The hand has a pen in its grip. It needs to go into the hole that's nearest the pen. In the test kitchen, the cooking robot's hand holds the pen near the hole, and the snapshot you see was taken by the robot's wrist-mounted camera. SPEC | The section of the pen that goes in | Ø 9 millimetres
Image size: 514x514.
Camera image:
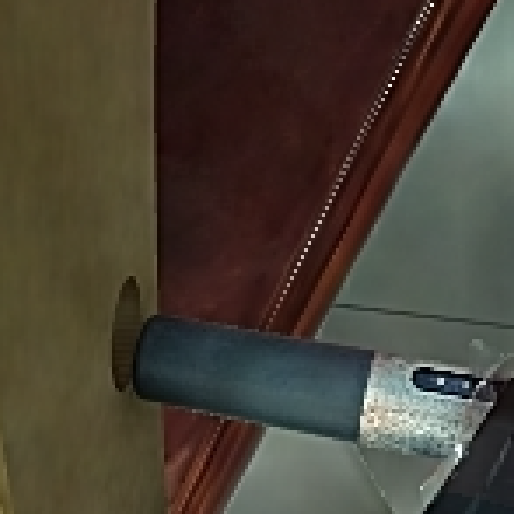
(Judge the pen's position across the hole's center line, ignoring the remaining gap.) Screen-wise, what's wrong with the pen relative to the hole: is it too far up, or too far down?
It's too far down on the screen.
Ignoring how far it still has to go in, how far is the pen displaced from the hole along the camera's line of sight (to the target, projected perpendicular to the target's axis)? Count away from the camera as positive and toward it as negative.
+4 mm
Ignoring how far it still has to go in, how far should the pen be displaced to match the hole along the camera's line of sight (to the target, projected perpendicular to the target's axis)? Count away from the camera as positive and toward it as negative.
-4 mm
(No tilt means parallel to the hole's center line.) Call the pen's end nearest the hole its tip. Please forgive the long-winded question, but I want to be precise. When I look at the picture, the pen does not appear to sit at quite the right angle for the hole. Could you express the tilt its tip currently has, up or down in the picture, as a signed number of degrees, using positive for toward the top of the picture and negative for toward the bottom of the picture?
+5°
